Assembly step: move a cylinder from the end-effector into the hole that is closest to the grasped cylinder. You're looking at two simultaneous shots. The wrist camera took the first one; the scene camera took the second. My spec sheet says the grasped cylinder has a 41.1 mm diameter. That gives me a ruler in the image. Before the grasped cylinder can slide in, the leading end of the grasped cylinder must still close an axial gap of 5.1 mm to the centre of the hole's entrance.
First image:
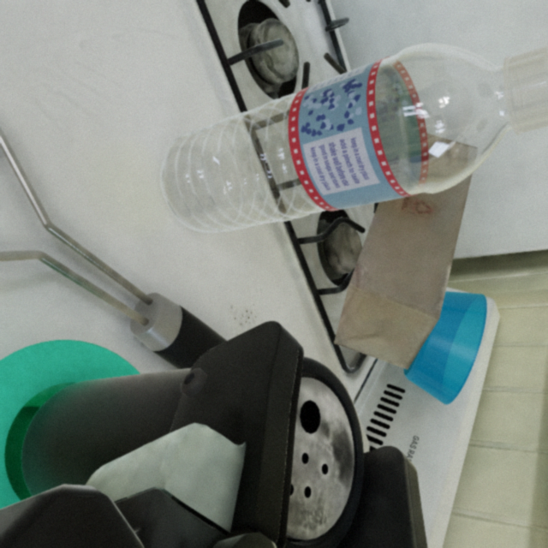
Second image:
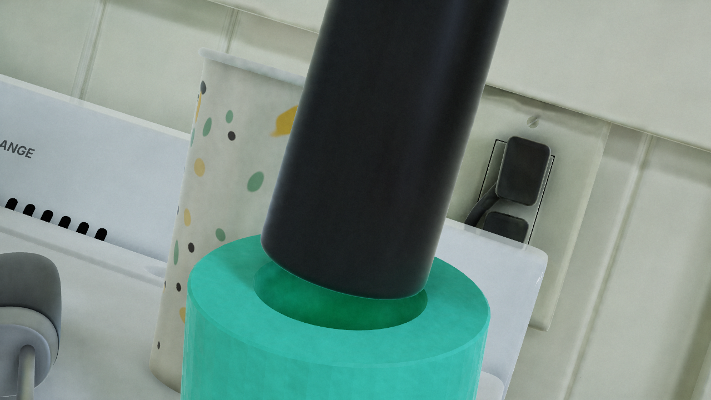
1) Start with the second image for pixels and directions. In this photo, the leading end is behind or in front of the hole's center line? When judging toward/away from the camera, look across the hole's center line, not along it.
Behind
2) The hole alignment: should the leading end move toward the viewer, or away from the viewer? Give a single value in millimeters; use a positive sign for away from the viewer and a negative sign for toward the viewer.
-1.8
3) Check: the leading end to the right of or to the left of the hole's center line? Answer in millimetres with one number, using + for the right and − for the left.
-0.4
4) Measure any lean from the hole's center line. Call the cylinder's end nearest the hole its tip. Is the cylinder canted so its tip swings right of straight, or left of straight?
Left
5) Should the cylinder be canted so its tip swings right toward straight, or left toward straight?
Right
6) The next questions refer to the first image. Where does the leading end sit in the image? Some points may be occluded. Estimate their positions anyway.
x=87, y=446
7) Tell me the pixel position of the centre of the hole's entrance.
x=74, y=446
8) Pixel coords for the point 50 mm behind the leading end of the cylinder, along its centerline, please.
x=180, y=449
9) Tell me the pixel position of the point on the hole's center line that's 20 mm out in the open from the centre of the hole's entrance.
x=106, y=435
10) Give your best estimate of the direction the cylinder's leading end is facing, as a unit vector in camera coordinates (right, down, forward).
[-0.72, 0.22, 0.66]
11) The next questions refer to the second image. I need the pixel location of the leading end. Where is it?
x=341, y=265
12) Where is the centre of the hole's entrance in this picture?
x=340, y=288
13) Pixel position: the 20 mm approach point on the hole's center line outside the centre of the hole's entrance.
x=349, y=210
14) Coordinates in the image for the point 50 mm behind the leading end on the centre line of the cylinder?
x=400, y=64
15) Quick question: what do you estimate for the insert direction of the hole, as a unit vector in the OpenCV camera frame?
[-0.11, 0.93, 0.35]
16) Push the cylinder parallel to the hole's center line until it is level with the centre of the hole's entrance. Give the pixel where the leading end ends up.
x=339, y=284
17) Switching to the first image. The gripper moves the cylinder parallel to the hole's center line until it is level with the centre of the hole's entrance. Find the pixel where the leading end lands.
x=80, y=448
